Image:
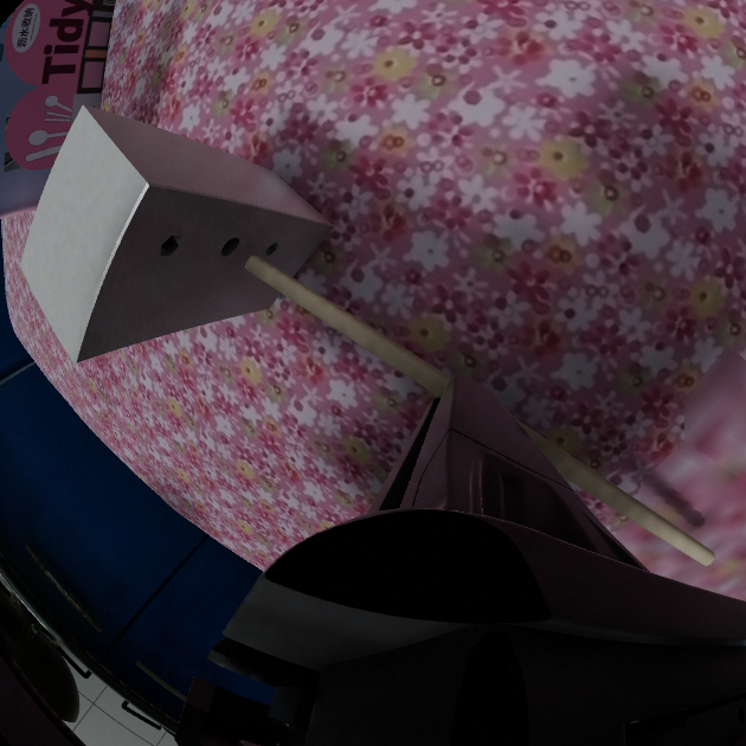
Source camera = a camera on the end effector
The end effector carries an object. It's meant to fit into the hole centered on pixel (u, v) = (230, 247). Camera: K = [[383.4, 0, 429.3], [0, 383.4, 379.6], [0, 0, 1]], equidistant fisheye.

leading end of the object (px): (250, 261)
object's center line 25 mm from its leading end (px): (330, 313)
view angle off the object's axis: 66.8°
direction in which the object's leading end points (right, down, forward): [-0.83, -0.54, -0.16]
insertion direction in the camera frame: [-0.72, -0.69, -0.12]
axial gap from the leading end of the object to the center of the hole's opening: 0.003 m
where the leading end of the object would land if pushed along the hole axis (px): (242, 253)
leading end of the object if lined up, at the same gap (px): (238, 255)
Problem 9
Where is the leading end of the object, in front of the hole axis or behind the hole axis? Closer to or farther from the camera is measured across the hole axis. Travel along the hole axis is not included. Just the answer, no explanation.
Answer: behind
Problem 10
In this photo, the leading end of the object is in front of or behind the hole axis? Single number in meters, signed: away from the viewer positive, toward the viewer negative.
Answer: 0.007
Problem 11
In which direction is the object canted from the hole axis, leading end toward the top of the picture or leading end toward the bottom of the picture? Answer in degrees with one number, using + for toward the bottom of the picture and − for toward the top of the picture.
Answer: 11.2
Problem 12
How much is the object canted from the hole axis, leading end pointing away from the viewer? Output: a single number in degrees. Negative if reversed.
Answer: -1.2
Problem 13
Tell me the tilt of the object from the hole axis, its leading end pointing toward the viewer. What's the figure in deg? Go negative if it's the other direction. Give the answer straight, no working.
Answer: 1.2
